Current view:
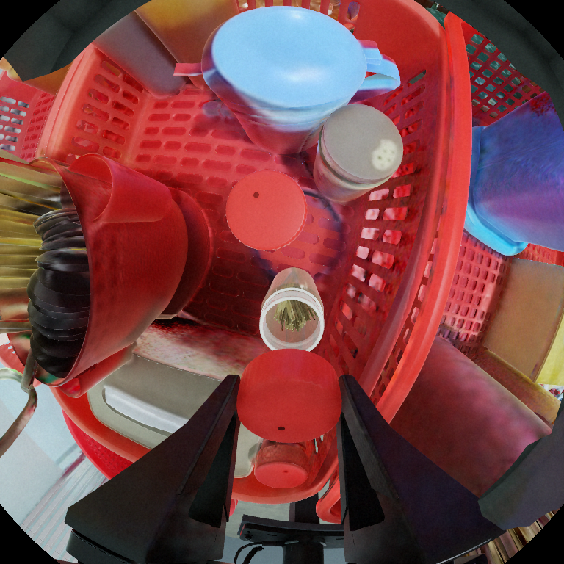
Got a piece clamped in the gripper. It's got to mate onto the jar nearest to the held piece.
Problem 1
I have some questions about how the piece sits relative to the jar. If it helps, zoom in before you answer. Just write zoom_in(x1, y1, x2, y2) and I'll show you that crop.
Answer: zoom_in(210, 290, 420, 500)
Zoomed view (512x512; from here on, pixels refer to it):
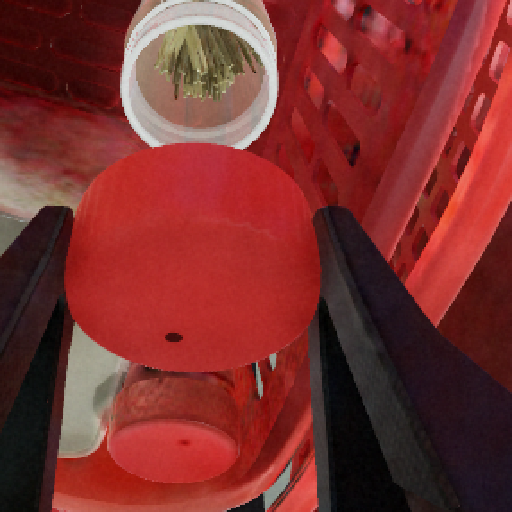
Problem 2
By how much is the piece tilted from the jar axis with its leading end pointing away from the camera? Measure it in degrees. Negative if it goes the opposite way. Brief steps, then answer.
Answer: If it were straight, the piece would be seen about 35° from end-on
It's seen about 44° from end-on
Its back end leans 44 - 35 = 9° away from the camera, so its leading end points towards the camera
Answer: -9
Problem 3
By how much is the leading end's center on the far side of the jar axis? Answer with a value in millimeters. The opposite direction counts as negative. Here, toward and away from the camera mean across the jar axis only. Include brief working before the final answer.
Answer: Leading end at (193, 237), jar at (198, 92)
Gap along the axis ≈ 32.0 mm
Pushed straight on, it lands at (197, 156)
Its miss has a component of 63.8 px away from the camera
Scale that way ≈ 4.07 px/mm
Offset = 63.8 / 4.07 = 15.7 mm
Answer: 15.7
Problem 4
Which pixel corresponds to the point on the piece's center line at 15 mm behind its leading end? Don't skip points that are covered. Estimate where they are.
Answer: (192, 299)
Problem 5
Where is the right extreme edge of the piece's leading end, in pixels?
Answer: (312, 237)
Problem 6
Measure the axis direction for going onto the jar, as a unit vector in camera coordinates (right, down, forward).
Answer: [0.05, -0.19, 0.98]
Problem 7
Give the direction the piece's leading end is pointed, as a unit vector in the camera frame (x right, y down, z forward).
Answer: [0.04, -0.34, 0.94]
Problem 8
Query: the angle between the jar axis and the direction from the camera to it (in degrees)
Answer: 21°
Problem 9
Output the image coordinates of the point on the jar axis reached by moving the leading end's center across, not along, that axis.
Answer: (195, 161)
